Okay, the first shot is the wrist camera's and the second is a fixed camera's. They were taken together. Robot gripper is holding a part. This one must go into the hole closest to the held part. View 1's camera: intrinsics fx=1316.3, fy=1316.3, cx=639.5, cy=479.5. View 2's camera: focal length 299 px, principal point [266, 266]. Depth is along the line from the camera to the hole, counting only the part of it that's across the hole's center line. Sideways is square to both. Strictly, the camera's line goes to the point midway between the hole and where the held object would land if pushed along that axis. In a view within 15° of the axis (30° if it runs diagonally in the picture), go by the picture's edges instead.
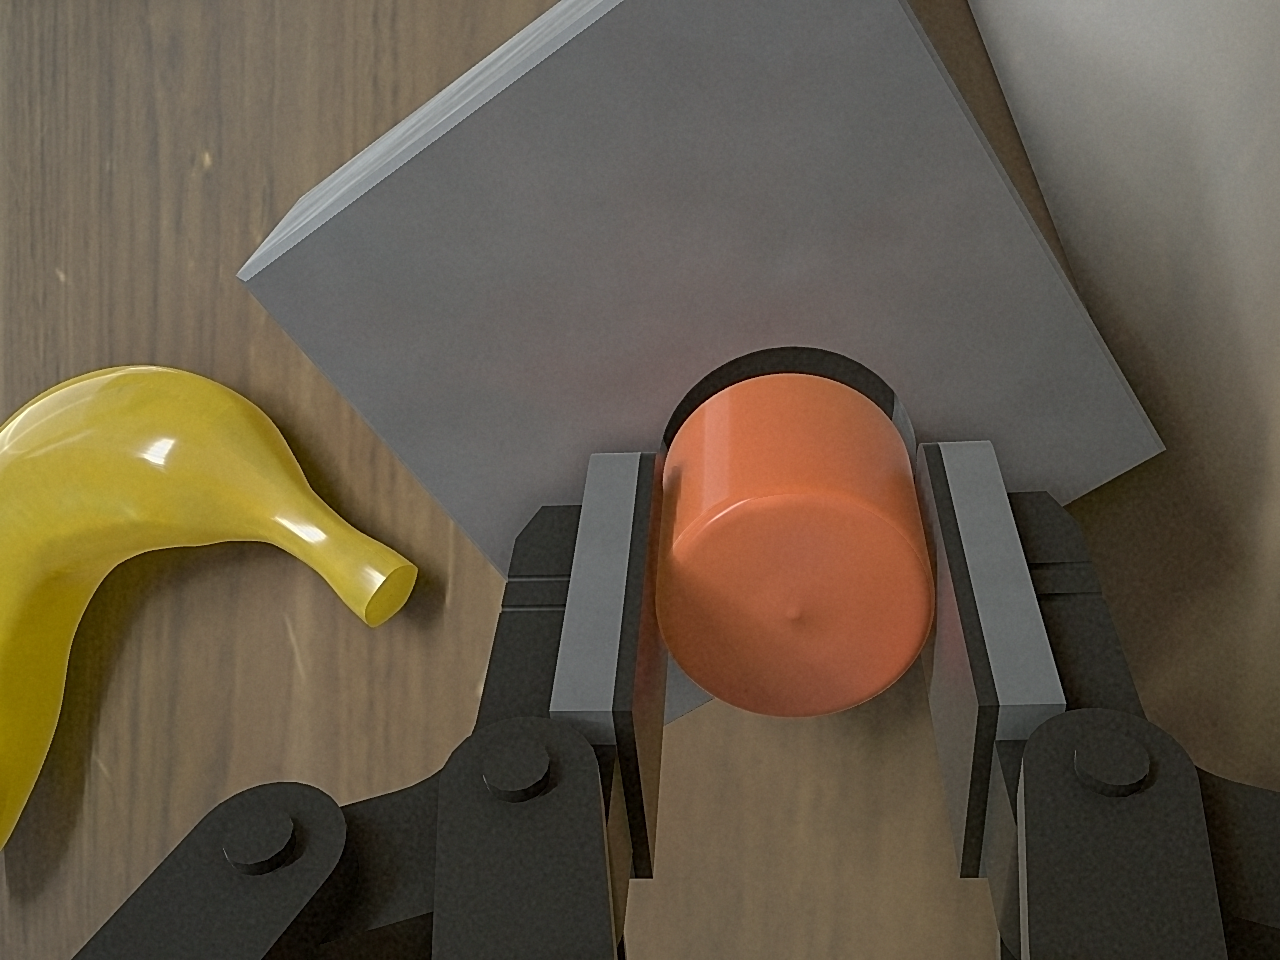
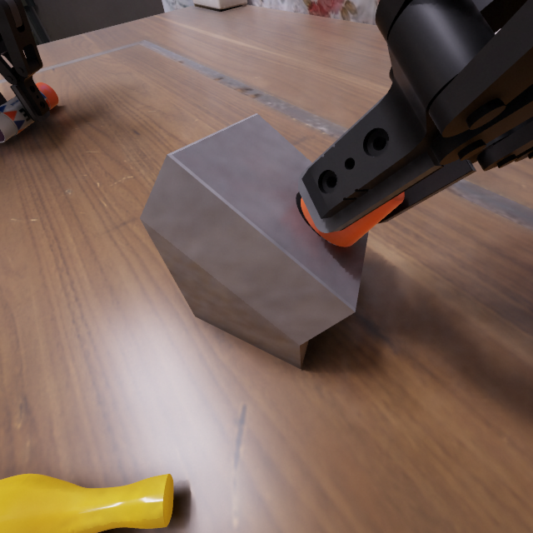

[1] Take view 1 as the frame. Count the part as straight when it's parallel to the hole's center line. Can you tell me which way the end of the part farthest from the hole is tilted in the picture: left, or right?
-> Left
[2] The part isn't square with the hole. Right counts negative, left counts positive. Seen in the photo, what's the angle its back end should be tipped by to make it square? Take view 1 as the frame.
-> -3°
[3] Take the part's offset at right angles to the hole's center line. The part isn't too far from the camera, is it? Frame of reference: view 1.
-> Yes, it is.
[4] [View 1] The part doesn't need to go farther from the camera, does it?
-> No, it doesn't.
